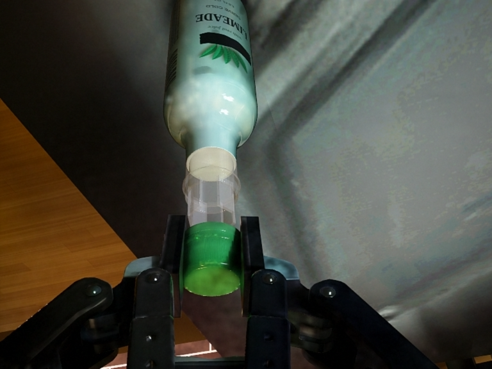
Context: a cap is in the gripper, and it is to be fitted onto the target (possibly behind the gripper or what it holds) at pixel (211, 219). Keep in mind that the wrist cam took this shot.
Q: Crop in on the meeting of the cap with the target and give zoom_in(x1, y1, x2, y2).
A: zoom_in(160, 180, 290, 310)
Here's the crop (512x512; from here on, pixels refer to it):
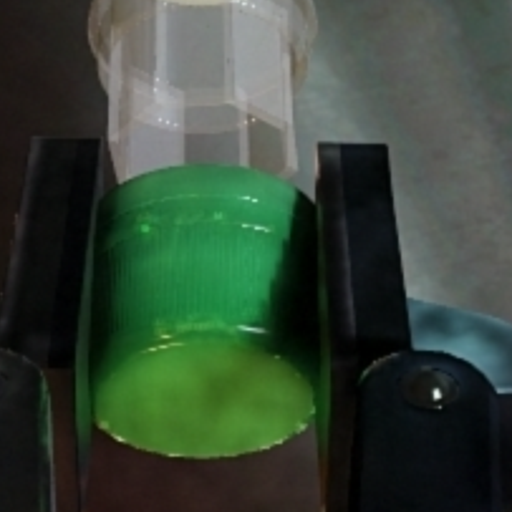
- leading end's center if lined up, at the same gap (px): (204, 223)
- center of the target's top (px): (204, 155)
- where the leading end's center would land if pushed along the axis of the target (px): (204, 166)
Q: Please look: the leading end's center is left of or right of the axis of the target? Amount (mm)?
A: 0 mm
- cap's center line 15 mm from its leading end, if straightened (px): (206, 359)
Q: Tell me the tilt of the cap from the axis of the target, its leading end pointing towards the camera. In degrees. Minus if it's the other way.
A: 0.3
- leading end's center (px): (205, 234)
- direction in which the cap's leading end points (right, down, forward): [-0.05, -0.75, 0.66]
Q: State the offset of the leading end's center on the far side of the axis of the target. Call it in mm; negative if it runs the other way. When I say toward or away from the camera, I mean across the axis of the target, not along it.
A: 2
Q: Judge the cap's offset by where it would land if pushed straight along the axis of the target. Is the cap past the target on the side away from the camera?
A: Yes
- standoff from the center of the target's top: 9 mm
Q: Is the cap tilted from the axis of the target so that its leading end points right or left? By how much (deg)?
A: right, 0.5°
